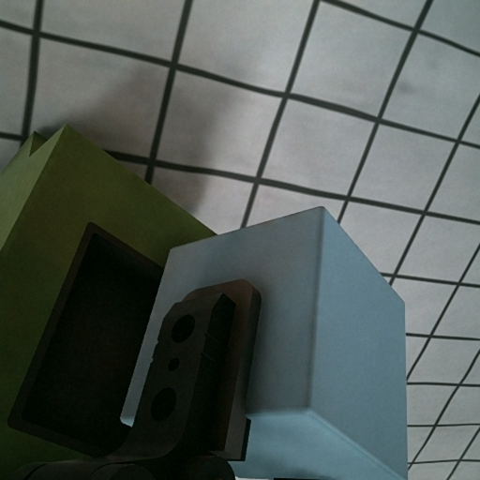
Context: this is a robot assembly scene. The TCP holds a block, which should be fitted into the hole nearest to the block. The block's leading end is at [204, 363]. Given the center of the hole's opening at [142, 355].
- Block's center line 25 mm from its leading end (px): [276, 355]
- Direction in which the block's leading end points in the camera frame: [-0.80, 0.22, 0.55]
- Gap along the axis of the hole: 5 mm
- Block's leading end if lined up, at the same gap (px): [152, 351]
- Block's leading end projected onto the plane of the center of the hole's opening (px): [193, 366]
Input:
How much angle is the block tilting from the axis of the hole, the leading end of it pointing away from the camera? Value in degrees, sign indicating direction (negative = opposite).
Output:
-5.6
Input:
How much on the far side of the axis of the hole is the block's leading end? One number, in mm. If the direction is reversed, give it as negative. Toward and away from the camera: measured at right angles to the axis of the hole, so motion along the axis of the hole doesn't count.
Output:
17
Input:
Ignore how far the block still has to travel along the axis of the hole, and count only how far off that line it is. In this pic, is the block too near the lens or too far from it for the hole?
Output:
Too far
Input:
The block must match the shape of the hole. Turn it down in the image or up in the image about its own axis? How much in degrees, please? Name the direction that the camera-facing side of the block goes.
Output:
0.0°
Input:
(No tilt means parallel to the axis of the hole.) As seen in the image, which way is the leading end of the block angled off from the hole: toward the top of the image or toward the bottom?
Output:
top
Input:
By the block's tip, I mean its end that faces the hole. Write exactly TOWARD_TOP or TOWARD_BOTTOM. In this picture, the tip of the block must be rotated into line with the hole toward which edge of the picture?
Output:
TOWARD_BOTTOM
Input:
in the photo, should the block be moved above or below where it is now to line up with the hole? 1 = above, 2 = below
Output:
1
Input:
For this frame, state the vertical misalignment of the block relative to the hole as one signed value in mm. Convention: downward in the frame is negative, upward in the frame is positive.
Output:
-7 mm
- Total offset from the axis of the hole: 19 mm
